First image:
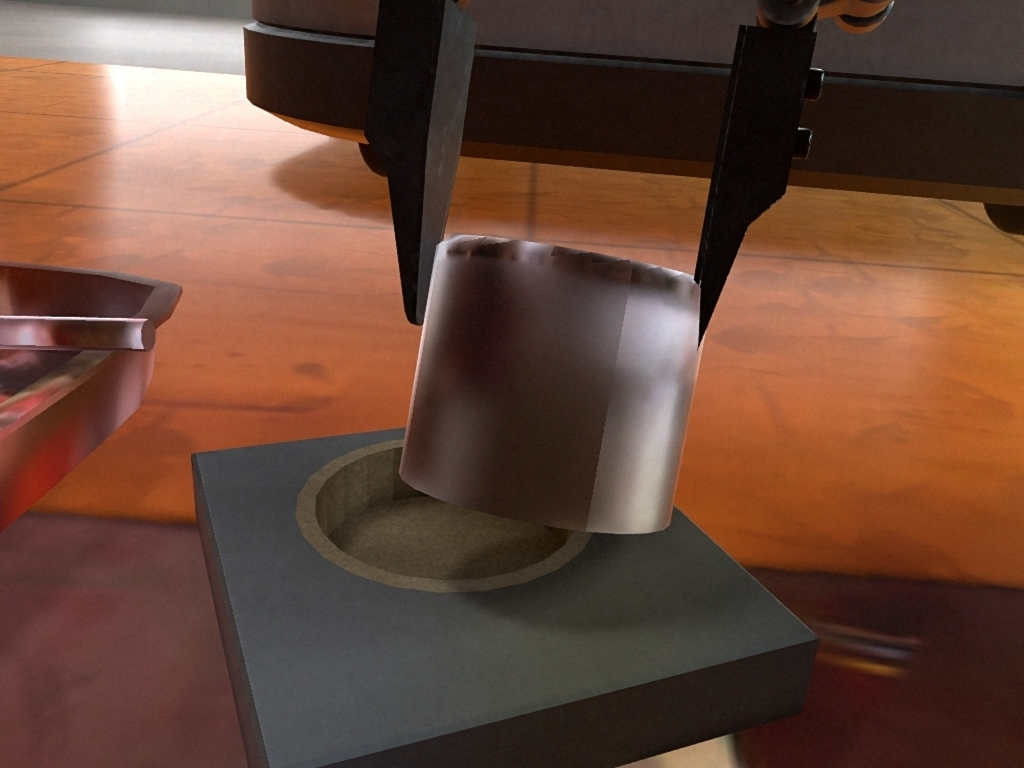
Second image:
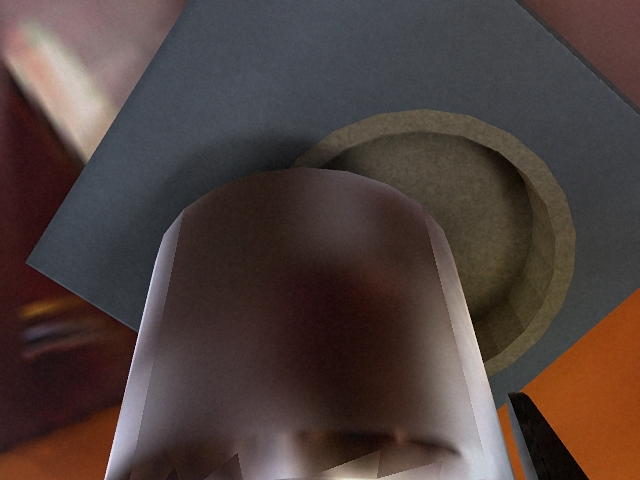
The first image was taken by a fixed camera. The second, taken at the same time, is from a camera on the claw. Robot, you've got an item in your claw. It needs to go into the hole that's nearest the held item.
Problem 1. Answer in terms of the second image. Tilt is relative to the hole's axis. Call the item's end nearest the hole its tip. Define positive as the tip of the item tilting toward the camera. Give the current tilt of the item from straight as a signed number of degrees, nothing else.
20

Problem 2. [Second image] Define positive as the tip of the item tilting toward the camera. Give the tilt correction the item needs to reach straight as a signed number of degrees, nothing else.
-20

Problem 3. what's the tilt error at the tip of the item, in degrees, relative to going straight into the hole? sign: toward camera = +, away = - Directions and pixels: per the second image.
+20°

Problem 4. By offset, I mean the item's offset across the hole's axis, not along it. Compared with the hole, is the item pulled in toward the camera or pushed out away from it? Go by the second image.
Pulled in

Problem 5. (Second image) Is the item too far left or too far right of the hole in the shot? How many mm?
Left, 20 mm

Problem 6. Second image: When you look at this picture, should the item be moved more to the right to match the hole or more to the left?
right

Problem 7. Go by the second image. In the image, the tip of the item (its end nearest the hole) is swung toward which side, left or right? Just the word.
left

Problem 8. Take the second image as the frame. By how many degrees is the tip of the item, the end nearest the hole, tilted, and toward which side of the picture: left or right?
2° to the left
